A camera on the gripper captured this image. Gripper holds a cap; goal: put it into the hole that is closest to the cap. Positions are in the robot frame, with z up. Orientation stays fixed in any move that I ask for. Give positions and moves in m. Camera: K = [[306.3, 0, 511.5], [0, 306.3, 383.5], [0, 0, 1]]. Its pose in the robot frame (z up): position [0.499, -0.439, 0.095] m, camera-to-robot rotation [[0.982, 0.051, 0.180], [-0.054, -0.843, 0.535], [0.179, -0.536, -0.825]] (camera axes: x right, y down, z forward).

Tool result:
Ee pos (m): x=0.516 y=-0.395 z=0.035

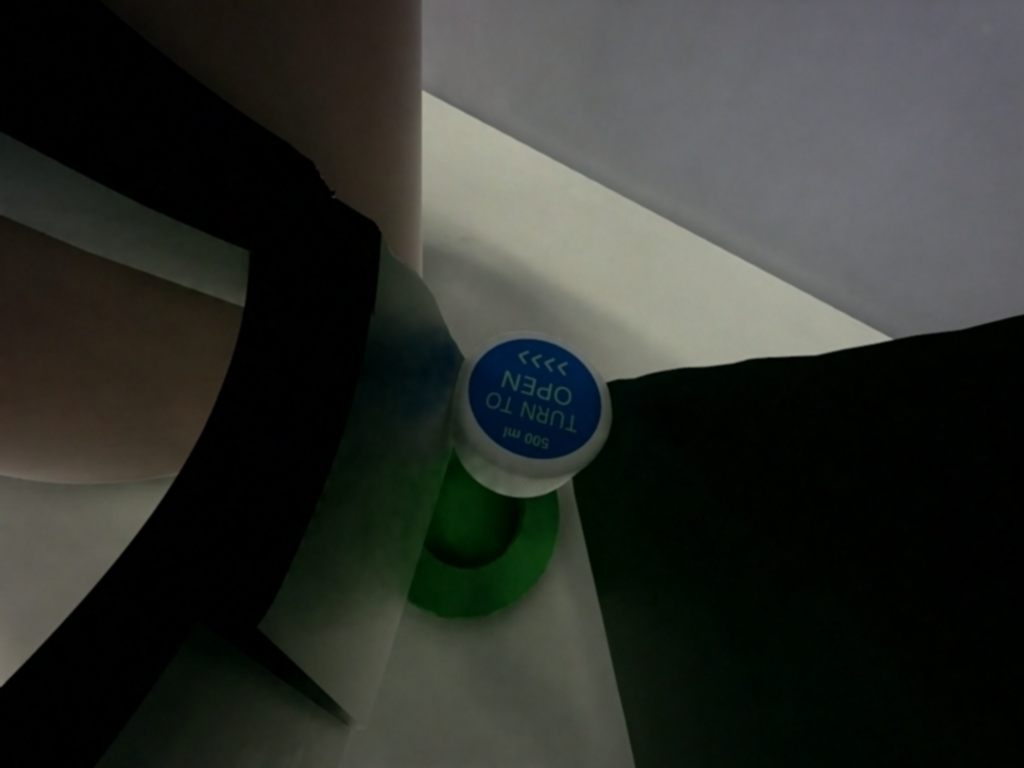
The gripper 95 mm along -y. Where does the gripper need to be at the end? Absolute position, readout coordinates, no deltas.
x=0.516 y=-0.490 z=0.035

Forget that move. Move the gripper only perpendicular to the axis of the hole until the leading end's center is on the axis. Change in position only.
x=-0.009 y=-0.010 z=0.000
